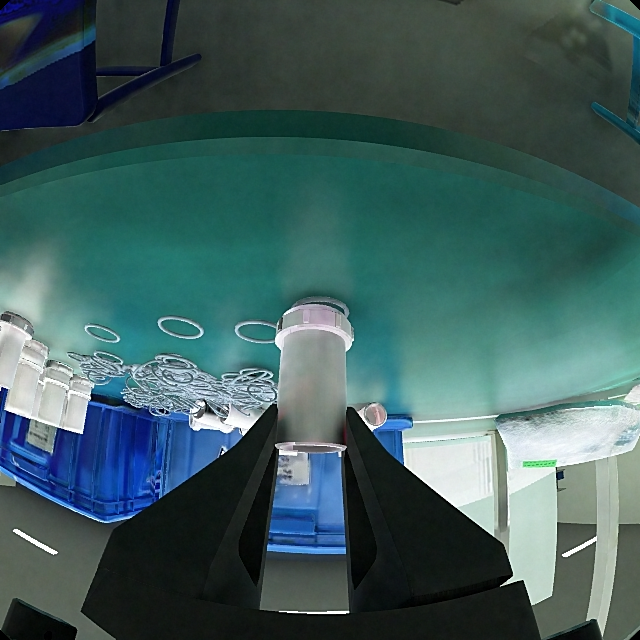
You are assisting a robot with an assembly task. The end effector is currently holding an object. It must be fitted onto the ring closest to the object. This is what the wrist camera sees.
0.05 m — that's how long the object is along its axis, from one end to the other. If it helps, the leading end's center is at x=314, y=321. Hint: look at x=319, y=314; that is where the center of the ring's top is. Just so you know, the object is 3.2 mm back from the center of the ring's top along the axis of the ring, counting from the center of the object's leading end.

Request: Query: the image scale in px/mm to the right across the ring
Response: 2.5

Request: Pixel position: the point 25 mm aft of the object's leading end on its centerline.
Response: x=312, y=380

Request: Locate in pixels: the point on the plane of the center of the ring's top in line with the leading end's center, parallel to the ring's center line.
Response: x=314, y=314

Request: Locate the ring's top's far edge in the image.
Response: x=318, y=327

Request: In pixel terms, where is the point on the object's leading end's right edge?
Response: x=347, y=322

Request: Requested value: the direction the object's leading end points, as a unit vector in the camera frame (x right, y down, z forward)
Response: [0.02, -0.85, 0.52]

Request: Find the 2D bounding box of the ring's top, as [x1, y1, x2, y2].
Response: [289, 299, 349, 327]

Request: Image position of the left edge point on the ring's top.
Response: x=289, y=314

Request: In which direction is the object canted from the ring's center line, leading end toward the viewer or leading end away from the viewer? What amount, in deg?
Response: 4 deg away
